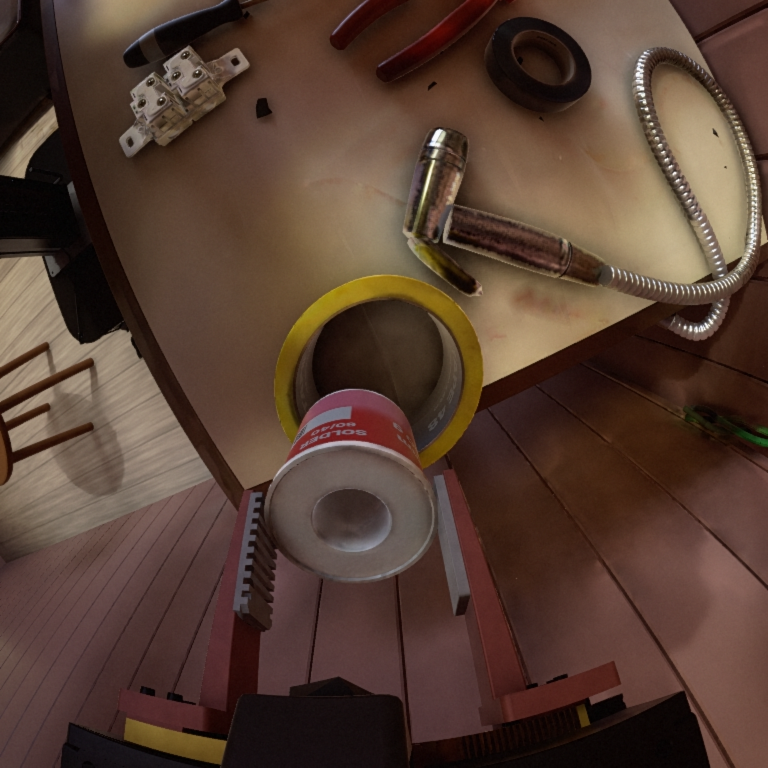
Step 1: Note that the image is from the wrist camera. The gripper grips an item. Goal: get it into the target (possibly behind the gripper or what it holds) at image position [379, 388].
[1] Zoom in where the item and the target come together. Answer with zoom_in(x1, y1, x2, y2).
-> zoom_in(160, 240, 530, 610)
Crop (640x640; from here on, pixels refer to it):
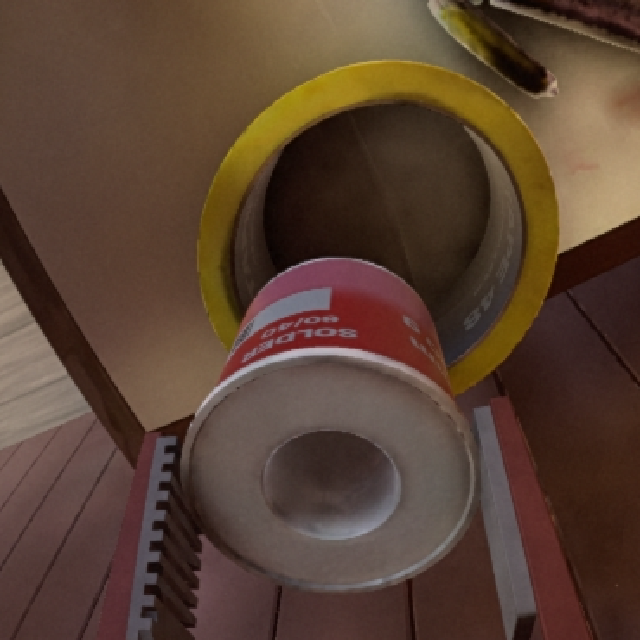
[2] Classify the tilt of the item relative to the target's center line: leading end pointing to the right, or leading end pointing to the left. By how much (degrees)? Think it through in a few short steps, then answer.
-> Leading end at [338, 351]
50 mm back along its center line: [331, 463]
If it were straight, that would be at [326, 463]
The difference has a component of 5.3 px to the right
At about 5.24 px/mm, that's 5.3 / 5.24 = 1.0 mm
Its back end leans asin(1.0 / 50) = 1° that way, so its leading end points to the left
=> 1° left
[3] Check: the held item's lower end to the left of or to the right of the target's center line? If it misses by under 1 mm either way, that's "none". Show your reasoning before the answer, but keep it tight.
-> Leading end at [338, 351], target at [378, 256]
Gap along the axis ≈ 11.9 mm
Pushed straight in, it lands at [340, 333]
Its miss has a component of 34.8 px to the left
Scale that way ≈ 3.71 px/mm
Offset = 34.8 / 3.71 = 9.4 mm
=> left
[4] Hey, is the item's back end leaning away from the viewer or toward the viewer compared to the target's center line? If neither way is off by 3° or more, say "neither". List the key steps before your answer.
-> If it were straight, the item would be seen about 26° from end-on
It's seen about 26° from end-on
Its back end leans 26 - 26 = 0°
=> neither
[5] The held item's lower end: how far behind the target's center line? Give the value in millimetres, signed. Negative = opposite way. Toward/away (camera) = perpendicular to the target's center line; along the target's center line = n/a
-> 22.6
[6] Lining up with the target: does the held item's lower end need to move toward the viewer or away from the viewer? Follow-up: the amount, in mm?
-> 22.6 mm toward
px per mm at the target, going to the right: 3.8
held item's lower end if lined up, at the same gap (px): [379, 271]
